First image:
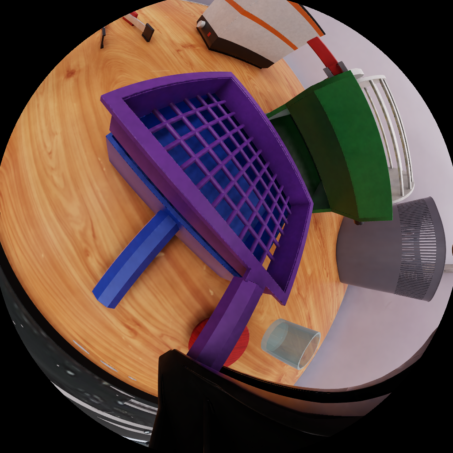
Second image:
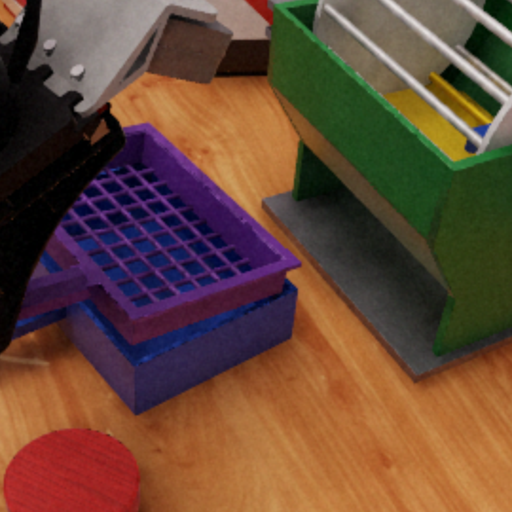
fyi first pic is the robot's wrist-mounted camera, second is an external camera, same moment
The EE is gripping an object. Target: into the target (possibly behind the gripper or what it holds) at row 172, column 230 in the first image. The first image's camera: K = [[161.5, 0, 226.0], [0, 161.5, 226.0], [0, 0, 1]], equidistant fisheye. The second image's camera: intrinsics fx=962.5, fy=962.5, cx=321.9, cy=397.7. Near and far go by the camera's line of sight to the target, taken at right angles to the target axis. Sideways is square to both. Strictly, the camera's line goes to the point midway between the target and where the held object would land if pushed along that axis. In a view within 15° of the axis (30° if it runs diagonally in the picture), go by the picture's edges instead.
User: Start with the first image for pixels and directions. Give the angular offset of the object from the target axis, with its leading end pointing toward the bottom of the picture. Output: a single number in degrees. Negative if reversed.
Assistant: 1
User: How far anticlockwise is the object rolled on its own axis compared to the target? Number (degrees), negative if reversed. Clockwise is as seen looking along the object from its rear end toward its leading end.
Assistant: 0
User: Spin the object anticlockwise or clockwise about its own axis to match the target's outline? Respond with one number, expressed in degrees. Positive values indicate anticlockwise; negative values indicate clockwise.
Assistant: 0
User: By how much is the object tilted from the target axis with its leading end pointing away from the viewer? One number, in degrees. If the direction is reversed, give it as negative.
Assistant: -8
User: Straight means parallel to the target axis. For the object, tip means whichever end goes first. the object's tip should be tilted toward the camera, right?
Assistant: no
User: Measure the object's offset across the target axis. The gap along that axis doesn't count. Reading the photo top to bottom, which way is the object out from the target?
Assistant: Toward the bottom
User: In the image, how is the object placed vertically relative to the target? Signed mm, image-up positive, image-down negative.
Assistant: -4.4 mm
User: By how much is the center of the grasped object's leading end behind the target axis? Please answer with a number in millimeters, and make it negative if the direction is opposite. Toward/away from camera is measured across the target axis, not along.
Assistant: -4.9
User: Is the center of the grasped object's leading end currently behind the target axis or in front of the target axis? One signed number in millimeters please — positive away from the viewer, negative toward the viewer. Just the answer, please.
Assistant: -4.9
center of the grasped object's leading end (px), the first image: (235,177)
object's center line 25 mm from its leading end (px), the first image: (266,164)
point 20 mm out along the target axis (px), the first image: (249,164)
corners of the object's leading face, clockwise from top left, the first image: (108,130), (214,91), (292,206), (258,292)
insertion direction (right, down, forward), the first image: [-0.57, 0.03, 0.82]
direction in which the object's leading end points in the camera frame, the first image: [-0.65, 0.11, 0.75]
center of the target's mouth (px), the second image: (144,248)
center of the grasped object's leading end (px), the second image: (137,242)
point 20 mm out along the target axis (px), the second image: (143,219)
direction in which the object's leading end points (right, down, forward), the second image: [-0.24, 0.69, 0.68]
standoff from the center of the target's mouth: 8.9 mm
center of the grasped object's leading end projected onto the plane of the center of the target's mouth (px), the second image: (137,255)
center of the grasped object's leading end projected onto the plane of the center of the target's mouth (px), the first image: (228,180)
